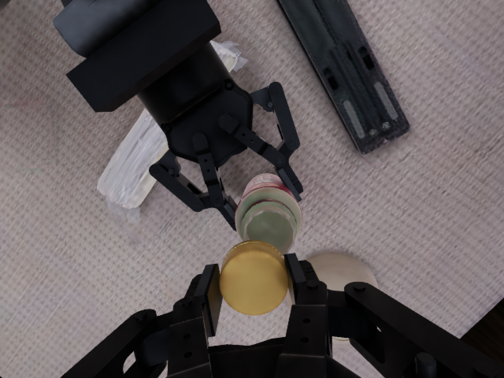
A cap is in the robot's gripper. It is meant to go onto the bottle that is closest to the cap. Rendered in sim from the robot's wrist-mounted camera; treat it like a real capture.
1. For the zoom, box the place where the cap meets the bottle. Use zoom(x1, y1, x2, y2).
zoom(160, 200, 320, 360)
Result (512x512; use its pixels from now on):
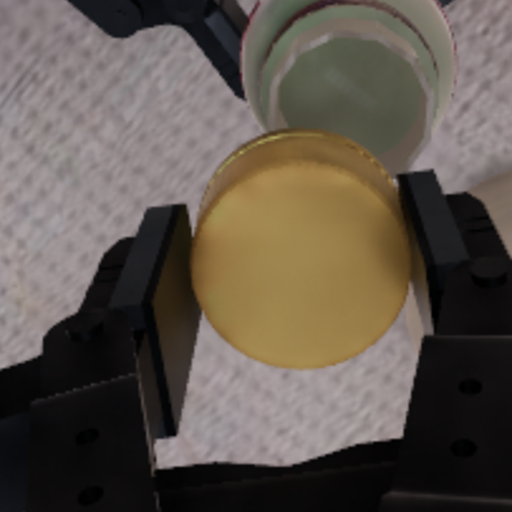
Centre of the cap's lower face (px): [301, 226]
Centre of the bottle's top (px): [351, 113]
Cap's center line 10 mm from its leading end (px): [301, 249]
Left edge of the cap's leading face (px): [197, 225]
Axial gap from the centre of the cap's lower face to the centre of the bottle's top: 11.3 mm
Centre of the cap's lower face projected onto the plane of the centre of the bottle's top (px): [302, 202]
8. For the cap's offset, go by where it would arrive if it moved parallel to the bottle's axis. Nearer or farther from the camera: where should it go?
nearer
